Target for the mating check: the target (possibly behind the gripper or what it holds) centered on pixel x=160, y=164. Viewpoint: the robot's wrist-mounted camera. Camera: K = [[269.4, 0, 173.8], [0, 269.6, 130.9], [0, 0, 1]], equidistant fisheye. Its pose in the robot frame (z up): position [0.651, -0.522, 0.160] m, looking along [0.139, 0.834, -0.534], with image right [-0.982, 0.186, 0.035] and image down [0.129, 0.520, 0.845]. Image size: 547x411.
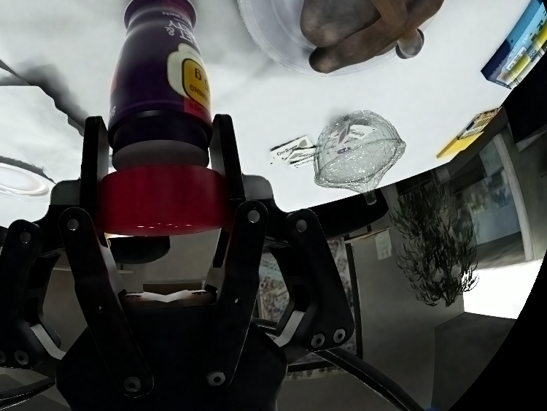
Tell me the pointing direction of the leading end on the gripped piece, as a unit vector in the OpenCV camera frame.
[-0.06, -0.91, 0.42]
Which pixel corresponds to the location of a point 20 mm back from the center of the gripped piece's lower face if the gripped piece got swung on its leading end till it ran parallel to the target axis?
(162, 229)
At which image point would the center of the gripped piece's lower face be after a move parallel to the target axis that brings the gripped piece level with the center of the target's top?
(161, 165)
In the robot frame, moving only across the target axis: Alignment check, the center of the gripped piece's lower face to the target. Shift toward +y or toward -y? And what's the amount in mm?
-y, 0.6 mm
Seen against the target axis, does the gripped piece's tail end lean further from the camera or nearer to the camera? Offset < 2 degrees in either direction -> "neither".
further
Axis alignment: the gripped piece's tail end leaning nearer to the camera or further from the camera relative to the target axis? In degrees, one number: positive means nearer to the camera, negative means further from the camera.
-7
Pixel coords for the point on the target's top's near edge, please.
(160, 139)
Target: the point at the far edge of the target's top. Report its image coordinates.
(160, 182)
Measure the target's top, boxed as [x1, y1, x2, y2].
[112, 140, 208, 182]
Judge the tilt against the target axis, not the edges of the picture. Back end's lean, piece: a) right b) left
a
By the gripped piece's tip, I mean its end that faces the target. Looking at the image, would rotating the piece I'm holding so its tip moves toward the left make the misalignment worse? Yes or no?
Yes
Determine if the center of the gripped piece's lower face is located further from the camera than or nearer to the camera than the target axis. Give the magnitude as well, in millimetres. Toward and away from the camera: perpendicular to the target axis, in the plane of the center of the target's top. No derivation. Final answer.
further, 0.5 mm
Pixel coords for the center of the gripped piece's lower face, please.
(161, 182)
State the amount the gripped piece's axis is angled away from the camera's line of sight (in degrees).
76 degrees
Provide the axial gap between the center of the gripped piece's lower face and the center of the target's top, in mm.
8.2 mm
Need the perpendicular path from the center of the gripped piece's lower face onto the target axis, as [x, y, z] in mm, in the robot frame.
[0.1, -0.6, 0.0]
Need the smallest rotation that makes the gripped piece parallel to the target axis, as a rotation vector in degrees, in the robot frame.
[8, 0, 0]
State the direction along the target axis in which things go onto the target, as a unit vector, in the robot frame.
[0.00, 0.00, -1.00]
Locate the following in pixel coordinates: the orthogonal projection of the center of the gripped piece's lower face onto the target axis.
(160, 182)
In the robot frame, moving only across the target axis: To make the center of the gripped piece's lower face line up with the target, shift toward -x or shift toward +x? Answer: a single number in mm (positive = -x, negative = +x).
-0.1
